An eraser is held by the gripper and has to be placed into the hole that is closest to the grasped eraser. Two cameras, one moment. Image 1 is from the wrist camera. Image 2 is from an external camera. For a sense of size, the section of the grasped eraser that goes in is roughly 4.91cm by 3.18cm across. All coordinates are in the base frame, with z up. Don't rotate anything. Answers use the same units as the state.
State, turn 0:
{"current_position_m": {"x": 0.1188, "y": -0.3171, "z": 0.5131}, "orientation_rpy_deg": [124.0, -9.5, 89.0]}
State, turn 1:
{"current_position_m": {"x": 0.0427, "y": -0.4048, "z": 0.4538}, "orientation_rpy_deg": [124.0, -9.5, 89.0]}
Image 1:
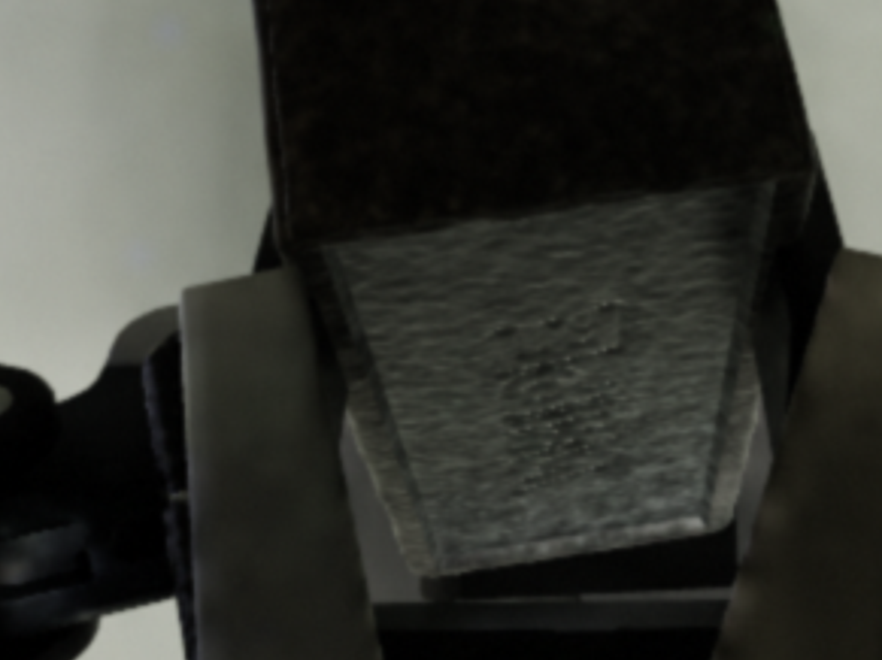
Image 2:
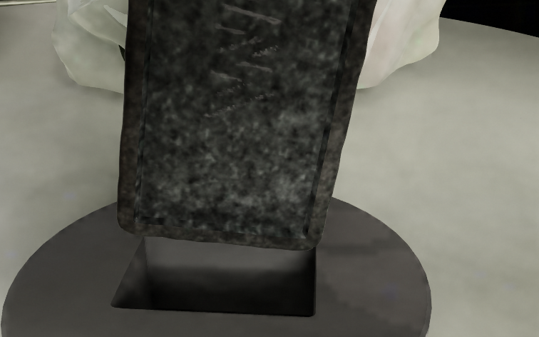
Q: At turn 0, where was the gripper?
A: {"x": 0.1188, "y": -0.3171, "z": 0.5131}
